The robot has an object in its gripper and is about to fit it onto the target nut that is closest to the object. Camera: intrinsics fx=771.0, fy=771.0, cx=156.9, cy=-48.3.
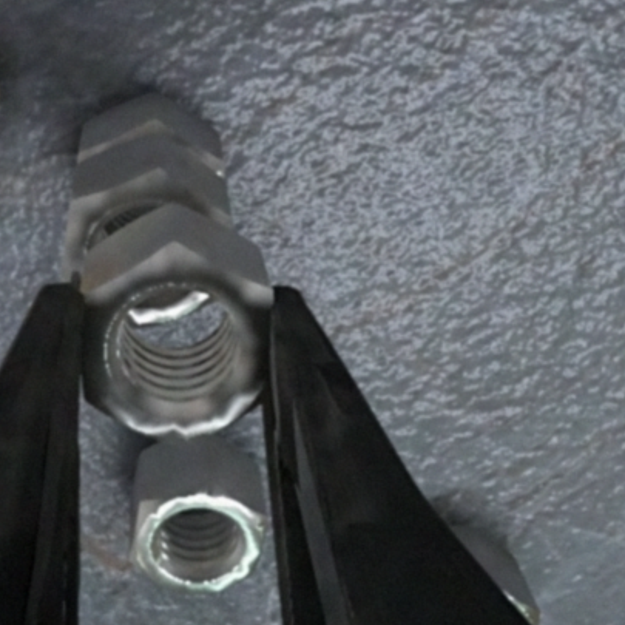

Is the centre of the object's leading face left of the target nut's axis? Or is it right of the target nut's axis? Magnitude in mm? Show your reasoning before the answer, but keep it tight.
Leading end at (174, 292), target nut at (145, 256)
Gap along the axis ≈ 5.4 mm
Pushed straight on, it lands at (173, 267)
Its miss has a component of 27.5 px right
Scale that way ≈ 7.01 px/mm
Offset = 27.5 / 7.01 = 3.9 mm
Answer: Right, 3.9 mm
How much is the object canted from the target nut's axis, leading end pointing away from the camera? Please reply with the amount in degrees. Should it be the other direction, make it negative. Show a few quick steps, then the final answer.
If it were straight, the object would be seen about 37° from end-on
It's seen about 31° from end-on
Its rear end leans 37 - 31 = 6° towards the camera, so its leading end points away from the camera
Answer: 6
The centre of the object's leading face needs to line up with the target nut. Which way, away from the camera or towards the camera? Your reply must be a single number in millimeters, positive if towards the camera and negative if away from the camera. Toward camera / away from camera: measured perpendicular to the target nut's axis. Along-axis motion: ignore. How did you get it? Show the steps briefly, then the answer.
Leading end at (174, 292), target nut at (145, 256)
Gap along the axis ≈ 5.4 mm
Pushed straight on, it lands at (173, 267)
Its miss has a component of 11.3 px away from the camera
Scale that way ≈ 6.15 px/mm
Offset = 11.3 / 6.15 = 1.8 mm
Answer: 1.8
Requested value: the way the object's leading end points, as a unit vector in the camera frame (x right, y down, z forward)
[-0.01, -0.12, 0.99]
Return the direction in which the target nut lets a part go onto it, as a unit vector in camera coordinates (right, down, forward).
[-0.01, -0.23, 0.97]
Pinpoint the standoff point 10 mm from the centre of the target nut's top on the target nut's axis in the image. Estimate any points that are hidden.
(145, 304)
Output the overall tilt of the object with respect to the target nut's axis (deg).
7°
